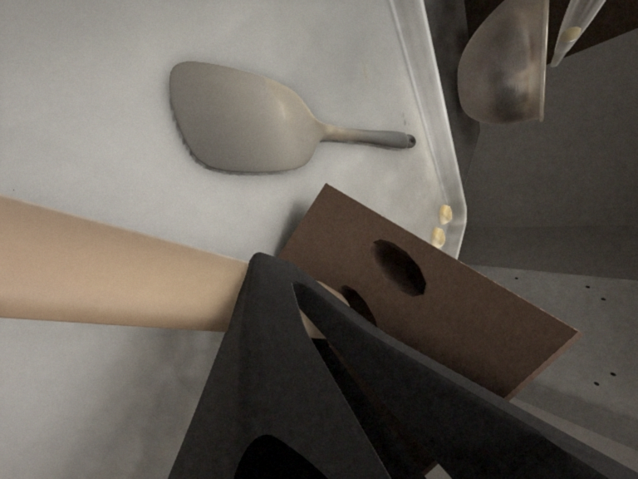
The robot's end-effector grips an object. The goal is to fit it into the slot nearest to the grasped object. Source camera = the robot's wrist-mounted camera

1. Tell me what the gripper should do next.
Move the object 1.9 mm towards the camera. Then slide it straight in.
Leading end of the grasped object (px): [341, 310]
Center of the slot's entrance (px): [355, 313]
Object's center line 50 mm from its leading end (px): [195, 283]
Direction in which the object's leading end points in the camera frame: [0.69, 0.34, 0.64]
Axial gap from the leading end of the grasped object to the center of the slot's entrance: 6.6 mm
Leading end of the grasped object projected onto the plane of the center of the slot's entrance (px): [351, 311]
